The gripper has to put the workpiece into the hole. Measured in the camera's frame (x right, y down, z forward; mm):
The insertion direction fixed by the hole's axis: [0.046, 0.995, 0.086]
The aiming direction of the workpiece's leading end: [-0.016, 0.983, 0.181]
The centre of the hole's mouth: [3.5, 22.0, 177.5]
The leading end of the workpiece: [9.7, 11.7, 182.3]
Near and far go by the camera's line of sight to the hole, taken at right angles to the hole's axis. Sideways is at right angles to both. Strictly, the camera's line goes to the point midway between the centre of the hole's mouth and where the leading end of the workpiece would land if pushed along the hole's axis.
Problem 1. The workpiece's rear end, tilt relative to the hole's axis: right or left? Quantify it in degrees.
4° right
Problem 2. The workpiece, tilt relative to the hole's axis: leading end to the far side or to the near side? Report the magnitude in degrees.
5° to the far side
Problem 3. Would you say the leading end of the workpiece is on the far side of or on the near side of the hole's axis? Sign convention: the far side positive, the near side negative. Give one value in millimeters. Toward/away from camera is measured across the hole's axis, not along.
5.9
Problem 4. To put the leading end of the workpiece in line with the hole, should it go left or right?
left
